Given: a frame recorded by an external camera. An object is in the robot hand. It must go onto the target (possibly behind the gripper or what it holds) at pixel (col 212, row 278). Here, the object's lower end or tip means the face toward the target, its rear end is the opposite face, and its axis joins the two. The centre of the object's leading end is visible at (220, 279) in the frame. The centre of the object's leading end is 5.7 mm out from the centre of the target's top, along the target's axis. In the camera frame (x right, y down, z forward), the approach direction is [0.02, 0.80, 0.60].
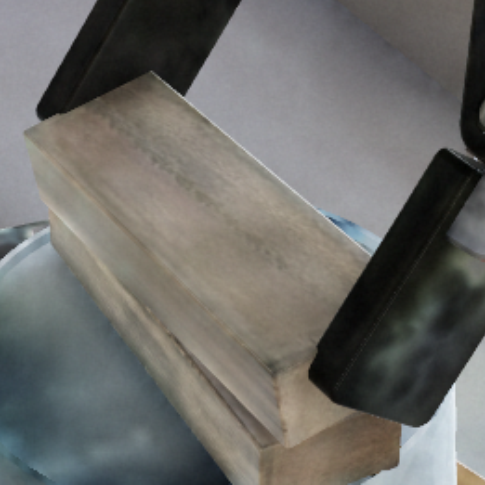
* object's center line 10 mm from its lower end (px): (210, 229)
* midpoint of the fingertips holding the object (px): (182, 306)
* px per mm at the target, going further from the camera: 4.0
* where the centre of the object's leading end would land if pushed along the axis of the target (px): (220, 307)
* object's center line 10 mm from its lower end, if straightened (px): (220, 227)

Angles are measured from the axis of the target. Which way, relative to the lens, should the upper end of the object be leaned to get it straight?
Away from the lens

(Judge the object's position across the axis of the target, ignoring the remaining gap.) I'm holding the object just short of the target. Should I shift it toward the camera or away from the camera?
I should shift it away from the camera.

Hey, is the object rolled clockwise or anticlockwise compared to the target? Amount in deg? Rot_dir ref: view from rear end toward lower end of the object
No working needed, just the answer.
4 degrees anticlockwise
